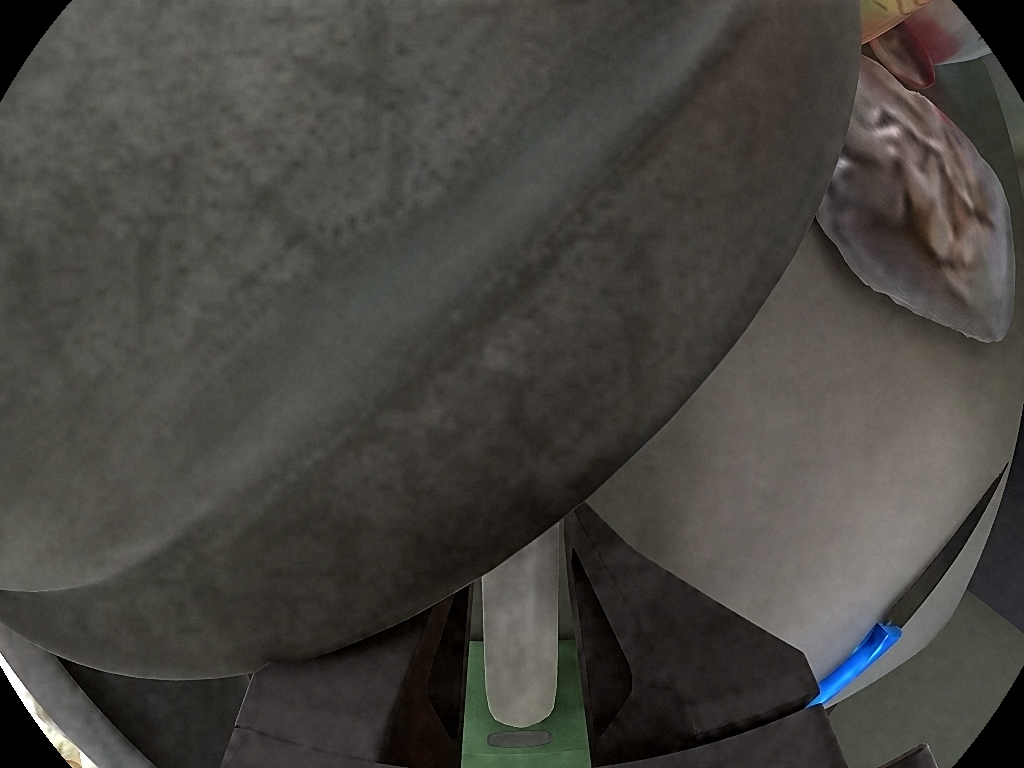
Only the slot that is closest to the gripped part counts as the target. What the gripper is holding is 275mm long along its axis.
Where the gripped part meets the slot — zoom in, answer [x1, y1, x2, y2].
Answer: [410, 518, 660, 768]
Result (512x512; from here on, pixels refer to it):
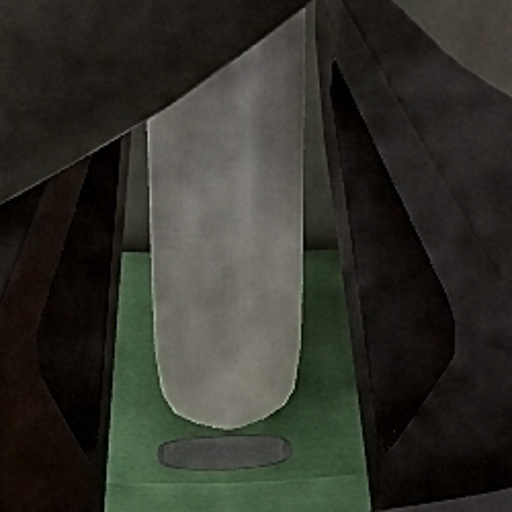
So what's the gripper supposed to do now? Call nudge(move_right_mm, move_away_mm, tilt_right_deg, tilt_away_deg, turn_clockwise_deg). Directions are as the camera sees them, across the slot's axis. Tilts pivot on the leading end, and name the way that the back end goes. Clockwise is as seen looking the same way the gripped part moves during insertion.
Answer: nudge(0.1, 0.2, 3, 1, 0)
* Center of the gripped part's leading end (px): (228, 413)
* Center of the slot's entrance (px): (225, 452)
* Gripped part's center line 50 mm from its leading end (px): (227, 265)
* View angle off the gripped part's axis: 31°
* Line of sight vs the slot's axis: 29°
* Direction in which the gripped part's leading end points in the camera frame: [0.02, 0.98, 0.19]
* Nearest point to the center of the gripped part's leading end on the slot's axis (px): (229, 412)
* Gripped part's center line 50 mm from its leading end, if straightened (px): (244, 261)
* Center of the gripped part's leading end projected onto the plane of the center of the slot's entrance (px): (224, 453)
